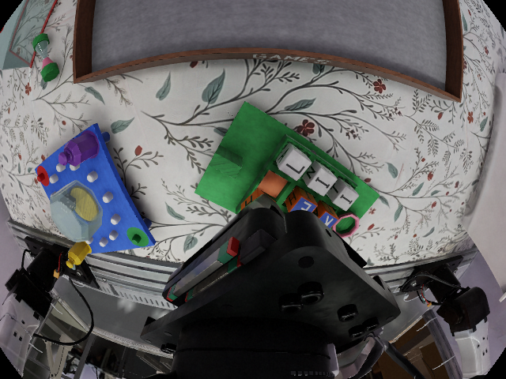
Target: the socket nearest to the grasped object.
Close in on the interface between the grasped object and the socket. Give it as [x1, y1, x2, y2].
[200, 150, 320, 270]
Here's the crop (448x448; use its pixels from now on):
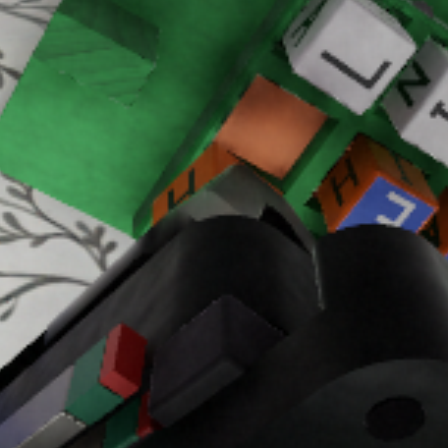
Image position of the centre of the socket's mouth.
(271, 135)
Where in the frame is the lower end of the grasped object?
(217, 197)
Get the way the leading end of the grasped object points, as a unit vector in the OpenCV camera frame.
[-0.02, -0.50, 0.86]
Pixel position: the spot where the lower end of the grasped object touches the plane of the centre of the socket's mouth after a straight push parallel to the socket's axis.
(213, 141)
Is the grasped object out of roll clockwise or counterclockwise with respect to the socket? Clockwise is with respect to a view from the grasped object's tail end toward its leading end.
Clockwise
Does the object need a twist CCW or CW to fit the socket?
It needs a 10° twist CCW.
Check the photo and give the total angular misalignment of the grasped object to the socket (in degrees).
3°
